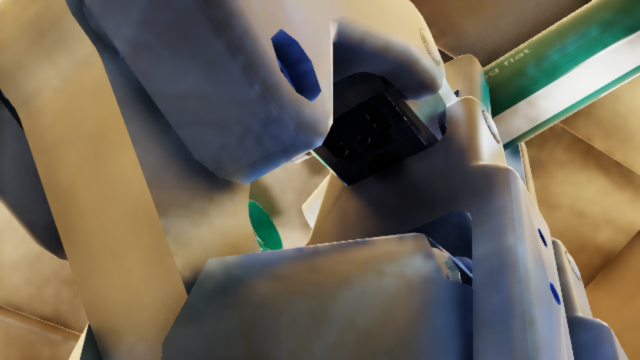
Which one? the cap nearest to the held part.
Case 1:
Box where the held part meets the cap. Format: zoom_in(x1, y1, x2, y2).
zoom_in(190, 180, 330, 320)
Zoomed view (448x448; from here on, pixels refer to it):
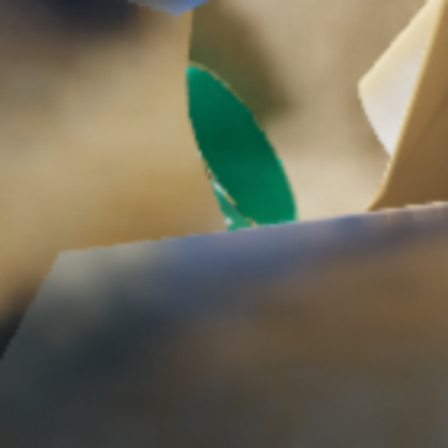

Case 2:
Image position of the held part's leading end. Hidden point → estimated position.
(390, 128)

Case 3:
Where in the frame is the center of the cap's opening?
(237, 151)

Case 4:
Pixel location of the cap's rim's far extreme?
(264, 135)

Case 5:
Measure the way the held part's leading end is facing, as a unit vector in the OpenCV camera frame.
[-0.83, 0.51, 0.22]

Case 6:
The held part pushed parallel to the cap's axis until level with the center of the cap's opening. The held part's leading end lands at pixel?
(262, 207)

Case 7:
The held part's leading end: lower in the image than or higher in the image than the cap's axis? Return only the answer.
lower

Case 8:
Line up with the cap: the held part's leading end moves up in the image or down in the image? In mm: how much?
up, 4.5 mm

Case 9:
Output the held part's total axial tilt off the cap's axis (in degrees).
1°

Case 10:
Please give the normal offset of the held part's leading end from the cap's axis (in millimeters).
4.9 mm
